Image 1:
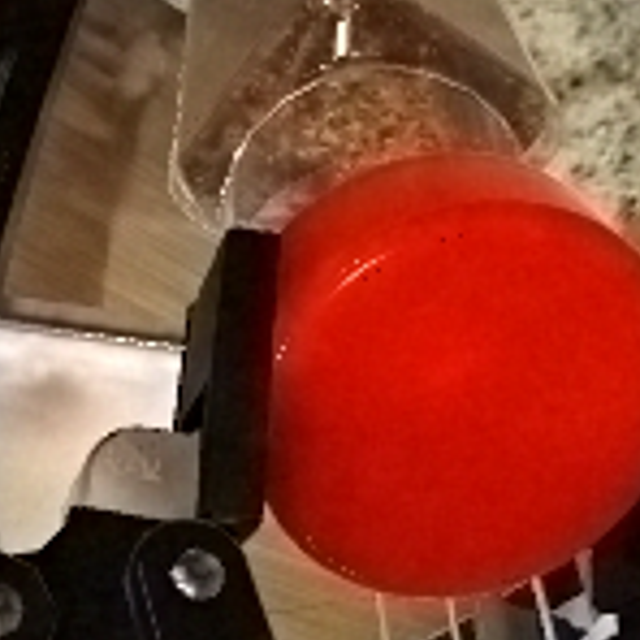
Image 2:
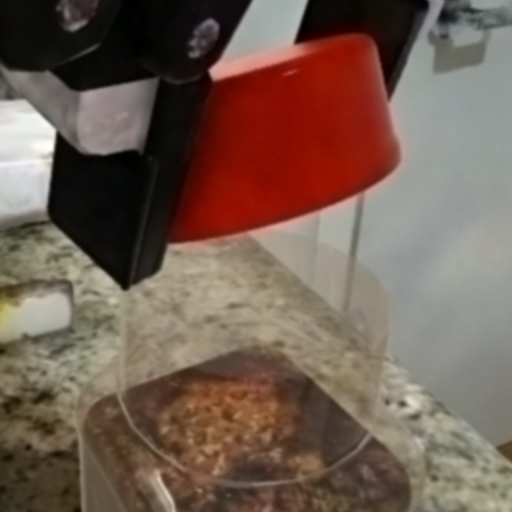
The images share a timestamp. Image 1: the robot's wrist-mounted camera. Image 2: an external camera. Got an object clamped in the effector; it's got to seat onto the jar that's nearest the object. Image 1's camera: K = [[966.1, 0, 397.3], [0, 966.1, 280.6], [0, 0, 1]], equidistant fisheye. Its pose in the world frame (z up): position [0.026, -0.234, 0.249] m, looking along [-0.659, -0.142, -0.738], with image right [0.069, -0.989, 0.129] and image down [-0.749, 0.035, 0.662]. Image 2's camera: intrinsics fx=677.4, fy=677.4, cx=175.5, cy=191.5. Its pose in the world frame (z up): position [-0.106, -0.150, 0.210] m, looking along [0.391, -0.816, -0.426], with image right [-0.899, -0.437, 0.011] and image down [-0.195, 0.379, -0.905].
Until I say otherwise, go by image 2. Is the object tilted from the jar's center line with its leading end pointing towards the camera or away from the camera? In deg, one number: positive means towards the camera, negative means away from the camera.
+11
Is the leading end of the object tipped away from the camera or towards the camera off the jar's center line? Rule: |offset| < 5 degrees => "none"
Towards
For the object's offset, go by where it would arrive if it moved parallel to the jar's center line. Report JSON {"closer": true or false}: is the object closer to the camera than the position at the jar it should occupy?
{"closer": false}
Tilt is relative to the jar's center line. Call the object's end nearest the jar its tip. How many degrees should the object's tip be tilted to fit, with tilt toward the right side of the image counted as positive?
-17°
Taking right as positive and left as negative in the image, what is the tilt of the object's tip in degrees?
17°
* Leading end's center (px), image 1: (439, 348)
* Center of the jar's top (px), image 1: (392, 285)
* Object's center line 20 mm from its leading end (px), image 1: (481, 419)
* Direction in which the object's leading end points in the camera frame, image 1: [-0.22, -0.37, 0.90]
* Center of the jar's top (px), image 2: (252, 289)
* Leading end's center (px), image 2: (242, 188)
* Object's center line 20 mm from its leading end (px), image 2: (216, 82)
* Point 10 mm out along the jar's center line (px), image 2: (256, 243)
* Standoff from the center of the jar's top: 18.6 mm
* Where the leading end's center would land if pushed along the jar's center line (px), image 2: (237, 273)
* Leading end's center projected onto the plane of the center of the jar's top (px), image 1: (419, 261)
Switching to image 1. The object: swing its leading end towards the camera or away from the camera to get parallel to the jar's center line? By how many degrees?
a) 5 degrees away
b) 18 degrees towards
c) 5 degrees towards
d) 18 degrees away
b
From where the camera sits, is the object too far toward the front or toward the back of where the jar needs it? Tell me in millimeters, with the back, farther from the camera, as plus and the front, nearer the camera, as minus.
-3.6 mm
